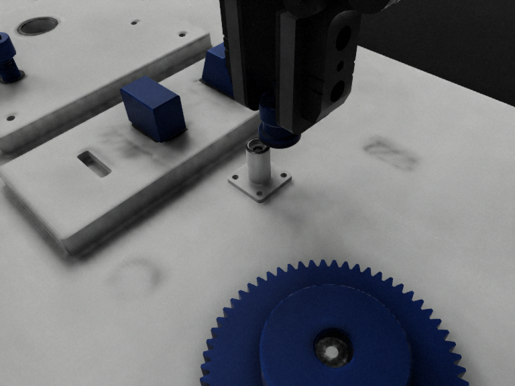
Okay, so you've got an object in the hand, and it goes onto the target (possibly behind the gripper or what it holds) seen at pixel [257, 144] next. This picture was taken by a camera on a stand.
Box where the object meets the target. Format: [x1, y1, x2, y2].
[230, 80, 350, 200]
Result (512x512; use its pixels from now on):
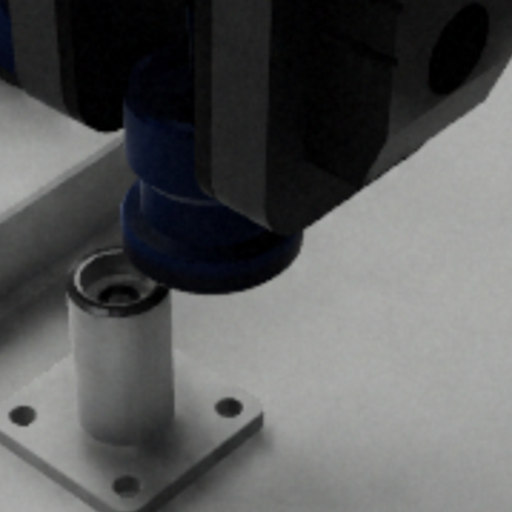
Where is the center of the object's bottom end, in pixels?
(212, 239)
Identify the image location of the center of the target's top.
(118, 277)
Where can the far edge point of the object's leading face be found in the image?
(208, 183)
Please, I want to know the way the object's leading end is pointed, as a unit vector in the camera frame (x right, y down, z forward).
[0.03, 0.69, 0.72]
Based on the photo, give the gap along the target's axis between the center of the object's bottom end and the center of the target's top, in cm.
0.2 cm
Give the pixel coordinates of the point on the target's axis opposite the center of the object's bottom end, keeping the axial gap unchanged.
(116, 259)
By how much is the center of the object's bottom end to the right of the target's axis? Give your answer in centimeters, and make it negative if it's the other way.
0.8
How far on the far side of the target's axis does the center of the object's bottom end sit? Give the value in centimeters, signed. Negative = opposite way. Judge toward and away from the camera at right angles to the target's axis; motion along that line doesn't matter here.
0.2
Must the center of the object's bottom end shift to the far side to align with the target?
no
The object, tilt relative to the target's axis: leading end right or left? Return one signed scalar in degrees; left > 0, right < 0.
1
